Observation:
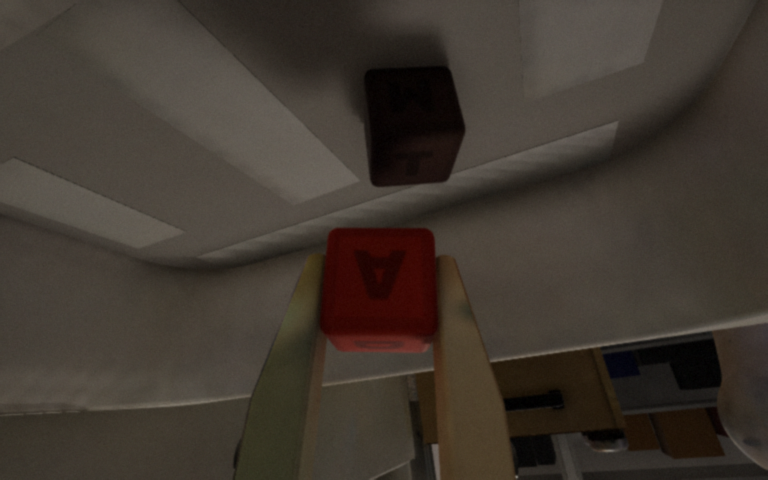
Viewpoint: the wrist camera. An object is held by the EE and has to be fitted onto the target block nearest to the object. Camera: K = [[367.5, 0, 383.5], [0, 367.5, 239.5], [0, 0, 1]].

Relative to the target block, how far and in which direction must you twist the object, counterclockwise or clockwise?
Twist it 4° clockwise.

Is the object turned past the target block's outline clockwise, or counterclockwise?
counterclockwise

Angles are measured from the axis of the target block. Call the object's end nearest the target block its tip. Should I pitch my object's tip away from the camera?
No.

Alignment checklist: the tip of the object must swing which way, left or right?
left

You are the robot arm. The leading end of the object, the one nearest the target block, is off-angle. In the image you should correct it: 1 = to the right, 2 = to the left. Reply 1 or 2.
2

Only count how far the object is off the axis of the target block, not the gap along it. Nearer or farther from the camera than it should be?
farther

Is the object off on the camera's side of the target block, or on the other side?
the other side
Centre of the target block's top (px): (415,163)
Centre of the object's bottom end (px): (382,246)
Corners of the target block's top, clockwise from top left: (374,138), (466,132), (447,184), (373,189)
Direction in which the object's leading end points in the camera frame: [0.02, -0.90, 0.44]
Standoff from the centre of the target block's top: 31.7 mm
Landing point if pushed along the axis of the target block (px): (373,173)
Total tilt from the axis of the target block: 8°
